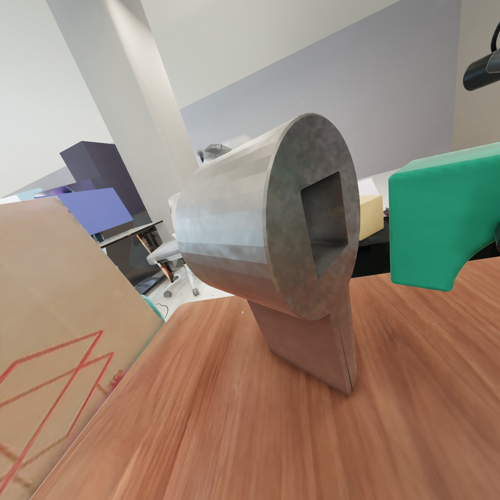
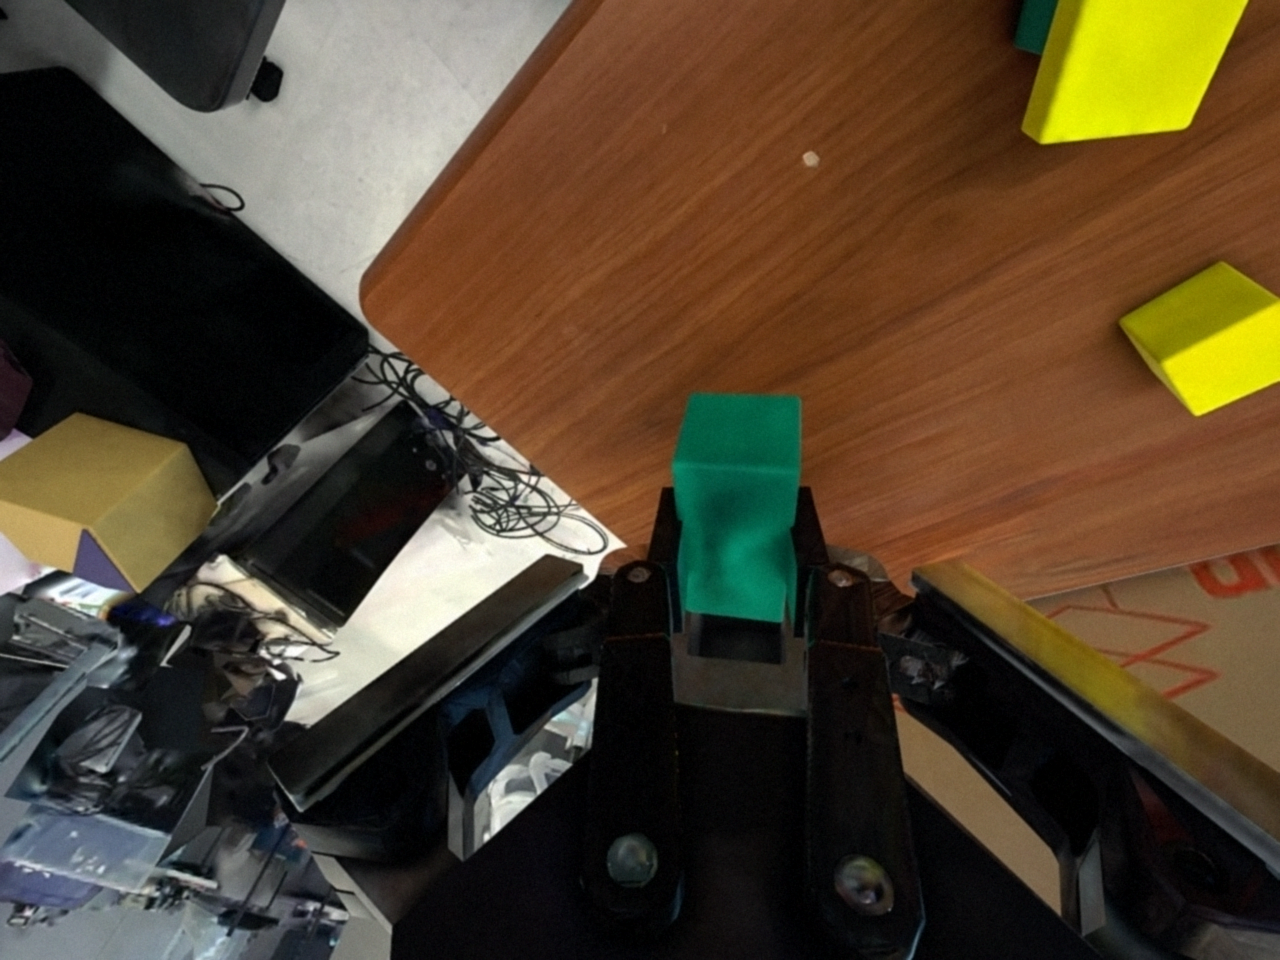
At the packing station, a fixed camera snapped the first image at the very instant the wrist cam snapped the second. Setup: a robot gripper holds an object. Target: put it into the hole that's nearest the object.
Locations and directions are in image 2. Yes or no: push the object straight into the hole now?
No. Turn the object 2° anticlockwise, as seen from its rear end. Then guide it straight in.

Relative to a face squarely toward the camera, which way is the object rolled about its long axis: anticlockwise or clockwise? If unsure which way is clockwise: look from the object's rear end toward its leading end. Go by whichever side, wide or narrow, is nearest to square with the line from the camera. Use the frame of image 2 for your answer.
clockwise

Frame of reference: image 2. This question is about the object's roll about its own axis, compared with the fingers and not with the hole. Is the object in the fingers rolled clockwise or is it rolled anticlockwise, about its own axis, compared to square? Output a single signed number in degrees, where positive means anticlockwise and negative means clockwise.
-6
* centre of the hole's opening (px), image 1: (329, 222)
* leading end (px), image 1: (400, 218)
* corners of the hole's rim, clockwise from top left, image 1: (299, 190), (339, 170), (348, 243), (317, 280)
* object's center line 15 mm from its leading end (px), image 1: (476, 215)
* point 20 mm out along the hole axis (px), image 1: (392, 219)
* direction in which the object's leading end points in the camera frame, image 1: [-0.68, -0.07, 0.73]
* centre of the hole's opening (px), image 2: (737, 616)
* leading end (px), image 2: (737, 578)
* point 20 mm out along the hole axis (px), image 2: (737, 581)
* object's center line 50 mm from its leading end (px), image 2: (738, 458)
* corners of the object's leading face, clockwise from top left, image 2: (698, 538), (785, 546), (782, 624), (685, 612)
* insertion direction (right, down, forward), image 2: [0.13, 0.73, 0.67]
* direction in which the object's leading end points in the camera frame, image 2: [0.11, 0.73, 0.67]
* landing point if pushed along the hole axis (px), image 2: (737, 616)
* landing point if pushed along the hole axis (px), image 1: (328, 222)

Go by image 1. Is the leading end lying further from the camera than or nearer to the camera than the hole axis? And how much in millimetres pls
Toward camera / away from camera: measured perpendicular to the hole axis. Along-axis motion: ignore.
0 mm
